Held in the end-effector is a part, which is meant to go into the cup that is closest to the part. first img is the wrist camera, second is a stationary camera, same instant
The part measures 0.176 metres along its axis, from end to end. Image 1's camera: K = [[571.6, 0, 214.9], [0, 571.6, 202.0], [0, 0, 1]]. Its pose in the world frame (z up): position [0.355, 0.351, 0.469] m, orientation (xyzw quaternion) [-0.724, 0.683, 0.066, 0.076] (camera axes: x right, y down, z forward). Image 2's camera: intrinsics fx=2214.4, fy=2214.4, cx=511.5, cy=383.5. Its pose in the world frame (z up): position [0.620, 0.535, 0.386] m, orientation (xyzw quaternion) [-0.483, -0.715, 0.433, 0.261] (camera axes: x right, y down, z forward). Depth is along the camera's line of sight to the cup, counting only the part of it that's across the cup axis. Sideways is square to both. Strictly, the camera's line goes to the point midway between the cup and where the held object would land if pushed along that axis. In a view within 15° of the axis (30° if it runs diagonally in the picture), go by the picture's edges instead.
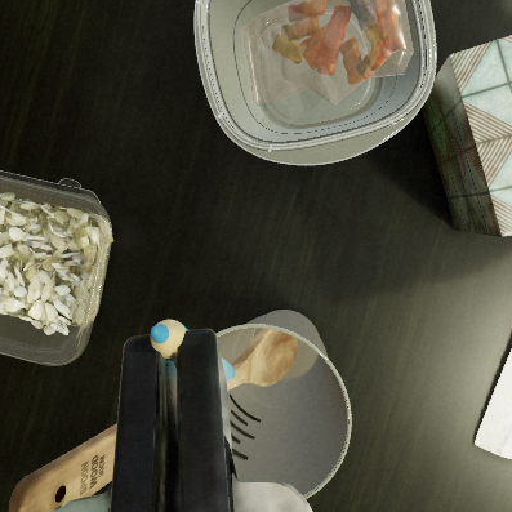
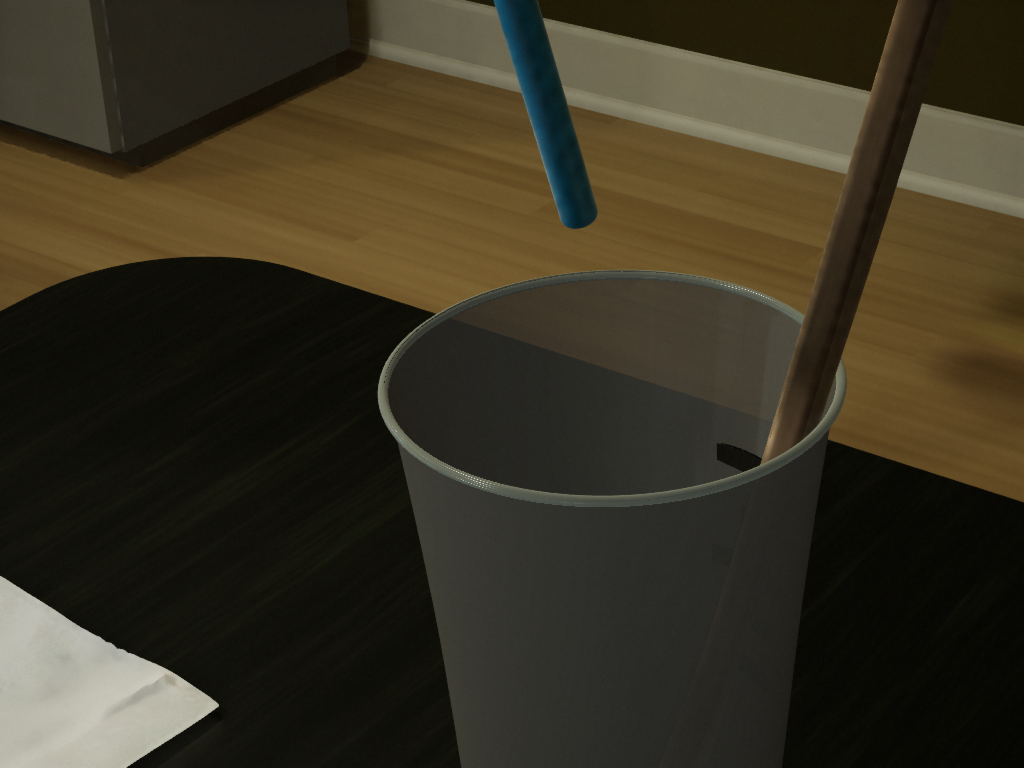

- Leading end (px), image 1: (227, 372)
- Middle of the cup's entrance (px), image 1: (258, 416)
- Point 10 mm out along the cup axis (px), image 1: (256, 422)
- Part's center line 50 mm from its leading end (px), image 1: (218, 367)
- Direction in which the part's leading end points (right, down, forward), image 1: [0.09, 0.32, 0.94]
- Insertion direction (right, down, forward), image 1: [0.20, 0.02, 0.98]
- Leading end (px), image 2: (580, 218)
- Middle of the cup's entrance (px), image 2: (610, 373)
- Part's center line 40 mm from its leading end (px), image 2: (528, 43)
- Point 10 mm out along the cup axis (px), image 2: (609, 331)
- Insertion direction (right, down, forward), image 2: [0.04, 0.87, 0.49]
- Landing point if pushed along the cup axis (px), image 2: (588, 468)
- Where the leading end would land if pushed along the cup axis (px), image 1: (245, 345)

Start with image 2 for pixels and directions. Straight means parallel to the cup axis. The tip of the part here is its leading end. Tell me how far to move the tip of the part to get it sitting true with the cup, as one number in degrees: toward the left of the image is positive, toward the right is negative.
11°

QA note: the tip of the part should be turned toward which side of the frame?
Left

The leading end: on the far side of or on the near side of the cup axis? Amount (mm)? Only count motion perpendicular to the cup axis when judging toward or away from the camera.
Near side, 37.8 mm

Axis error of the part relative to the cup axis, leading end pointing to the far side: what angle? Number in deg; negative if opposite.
15
